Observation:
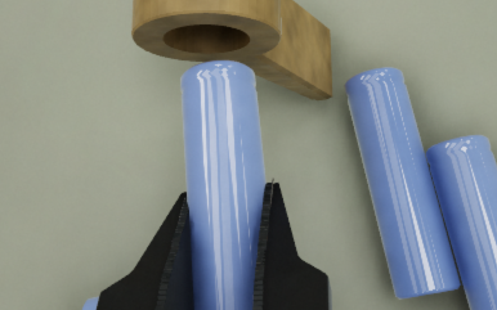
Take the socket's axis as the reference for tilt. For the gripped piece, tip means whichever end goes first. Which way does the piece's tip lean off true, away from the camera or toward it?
Away
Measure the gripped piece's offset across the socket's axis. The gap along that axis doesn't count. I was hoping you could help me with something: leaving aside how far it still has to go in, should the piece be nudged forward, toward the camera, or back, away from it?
back
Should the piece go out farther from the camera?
Yes
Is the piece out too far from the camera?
No
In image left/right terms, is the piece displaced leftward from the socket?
No
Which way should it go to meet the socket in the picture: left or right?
Left
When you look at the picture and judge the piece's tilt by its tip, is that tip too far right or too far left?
The tip is too far left.
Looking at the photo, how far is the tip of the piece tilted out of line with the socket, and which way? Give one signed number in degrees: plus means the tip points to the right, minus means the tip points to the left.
-5°
